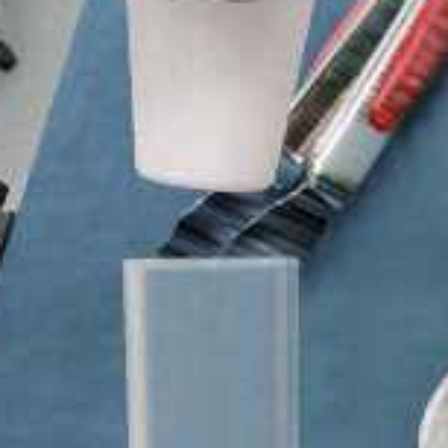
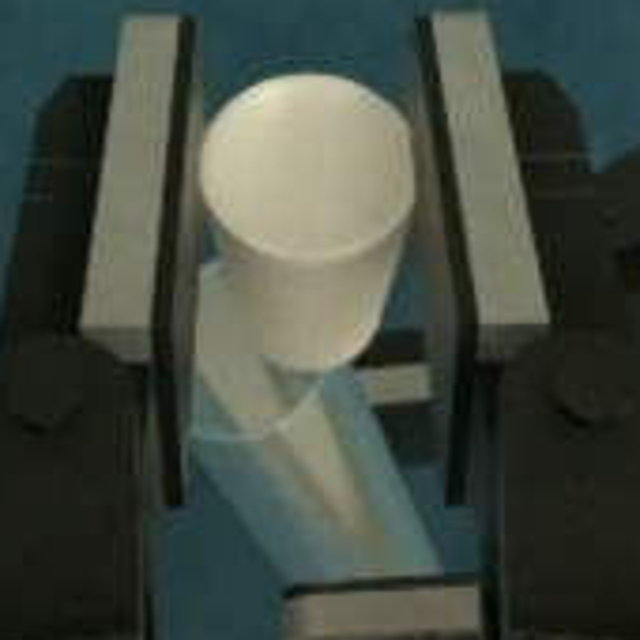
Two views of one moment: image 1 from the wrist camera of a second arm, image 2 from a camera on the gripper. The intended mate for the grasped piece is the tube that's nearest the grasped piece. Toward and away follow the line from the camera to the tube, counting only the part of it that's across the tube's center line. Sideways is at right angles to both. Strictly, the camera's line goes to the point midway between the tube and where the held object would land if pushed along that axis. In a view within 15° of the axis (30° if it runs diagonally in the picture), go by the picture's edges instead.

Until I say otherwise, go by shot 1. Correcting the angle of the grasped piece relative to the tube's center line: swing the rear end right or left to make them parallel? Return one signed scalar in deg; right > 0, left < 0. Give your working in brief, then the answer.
Leading end at (204, 179)
10 mm back along its center line: (212, 83)
If it were straight, that would be at (203, 83)
The difference has a component of 9.6 px right
At about 9.34 px/mm, that's 9.6 / 9.34 = 1.0 mm
Its rear end leans asin(1.0 / 10) = 6° that way, so its leading end points left
So: -6
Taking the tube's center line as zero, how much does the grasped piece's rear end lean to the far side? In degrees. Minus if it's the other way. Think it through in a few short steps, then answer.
If it were straight, the grasped piece would be seen about 94° from end-on
It's seen about 82° from end-on
Its rear end leans 94 - 82 = 12° to the near side, so its leading end points to the far side
So: -12
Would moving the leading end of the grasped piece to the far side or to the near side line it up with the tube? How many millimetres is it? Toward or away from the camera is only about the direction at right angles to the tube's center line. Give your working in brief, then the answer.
Shot 1: leading end at (204, 179), tube at (211, 258)
Shot 2: leading end at (307, 306), tube at (237, 342)
Let g be the gap along the axis, d the offset away from shot 1's camera, and s the offset to the right in shot 1
s ≈ -0.6 mm
In shot 1 it looks 8.4 mm out along the axis: 1.0 g = 8.4
In shot 2 it looks 8.1 mm across the axis (right is positive): -0.89 d + 0.45 s = 8.1
Solving: g = 8.4 mm, d = -9.4 mm
So: 9.4 mm to the far side
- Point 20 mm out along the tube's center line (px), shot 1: (208, 81)
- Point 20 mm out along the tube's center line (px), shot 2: (193, 265)
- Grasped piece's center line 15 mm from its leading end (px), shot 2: (308, 226)
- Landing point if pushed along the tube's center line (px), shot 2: (322, 337)
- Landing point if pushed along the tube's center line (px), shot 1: (206, 258)
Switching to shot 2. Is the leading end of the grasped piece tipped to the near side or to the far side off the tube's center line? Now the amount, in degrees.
1° to the near side
